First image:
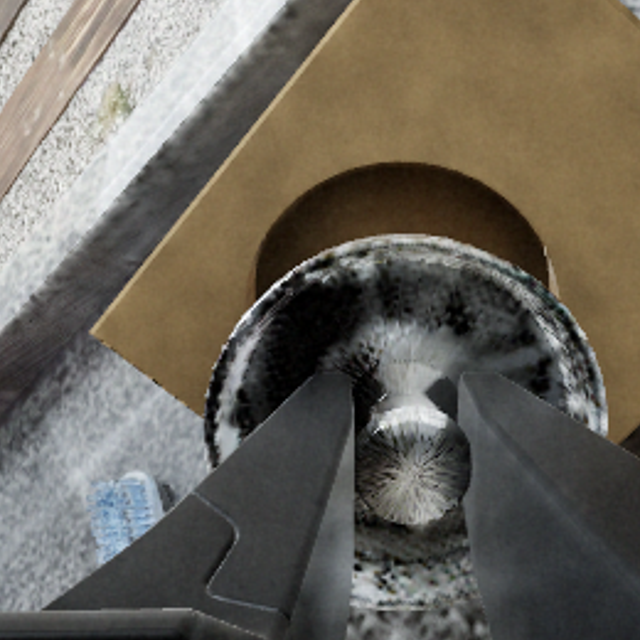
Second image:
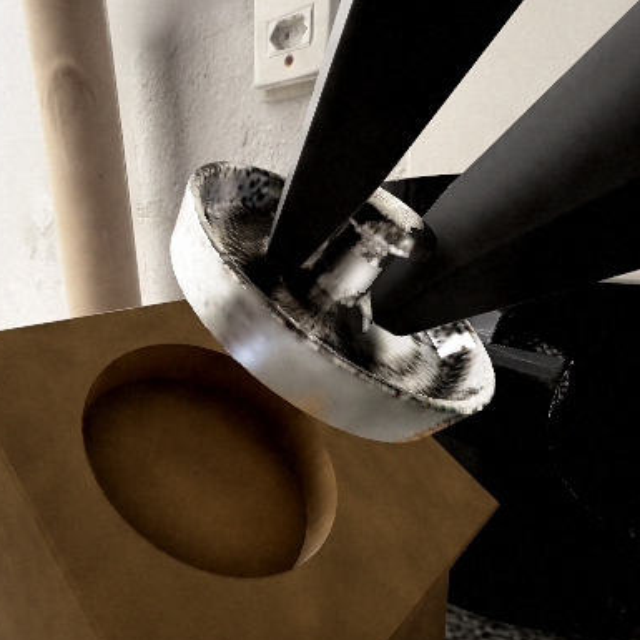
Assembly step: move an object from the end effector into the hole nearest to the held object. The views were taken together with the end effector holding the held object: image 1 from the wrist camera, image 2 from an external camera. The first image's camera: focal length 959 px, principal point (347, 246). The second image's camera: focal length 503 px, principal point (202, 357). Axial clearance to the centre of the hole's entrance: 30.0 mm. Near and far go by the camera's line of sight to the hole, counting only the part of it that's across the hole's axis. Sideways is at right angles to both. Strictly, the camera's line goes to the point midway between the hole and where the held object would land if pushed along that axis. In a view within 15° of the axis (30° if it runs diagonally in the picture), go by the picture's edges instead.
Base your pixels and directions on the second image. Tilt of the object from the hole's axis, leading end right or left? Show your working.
Leading end at (311, 312)
10 mm back along its center line: (359, 253)
If it were straight, that would be at (353, 251)
The difference has a component of 6.0 px right
At about 8.26 px/mm, that's 6.0 / 8.26 = 0.7 mm
Its tail end leans asin(0.7 / 10) = 4° that way, so its leading end points left
=> left

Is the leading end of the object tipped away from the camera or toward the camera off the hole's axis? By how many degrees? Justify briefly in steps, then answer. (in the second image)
If it were straight, the object would be seen about 63° from end-on
It's seen about 66° from end-on
Its tail end leans 66 - 63 = 3° away from the camera, so its leading end points toward the camera
=> toward, 3°

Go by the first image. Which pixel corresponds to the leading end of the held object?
(400, 406)

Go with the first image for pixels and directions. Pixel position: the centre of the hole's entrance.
(400, 316)

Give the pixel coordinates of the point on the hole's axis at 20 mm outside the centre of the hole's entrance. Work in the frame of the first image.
(399, 370)

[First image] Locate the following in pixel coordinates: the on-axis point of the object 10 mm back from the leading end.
(407, 444)

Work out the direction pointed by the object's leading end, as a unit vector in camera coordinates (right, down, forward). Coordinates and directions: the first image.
[-0.02, -0.25, 0.97]

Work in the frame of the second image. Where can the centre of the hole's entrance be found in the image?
(218, 440)

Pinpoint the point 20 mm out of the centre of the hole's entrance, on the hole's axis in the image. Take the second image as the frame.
(273, 361)

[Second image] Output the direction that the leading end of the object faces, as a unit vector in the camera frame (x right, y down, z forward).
[-0.47, 0.66, 0.58]

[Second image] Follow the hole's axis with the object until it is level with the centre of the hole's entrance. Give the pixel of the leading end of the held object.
(219, 442)

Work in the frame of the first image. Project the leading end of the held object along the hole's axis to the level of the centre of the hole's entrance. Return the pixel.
(402, 317)
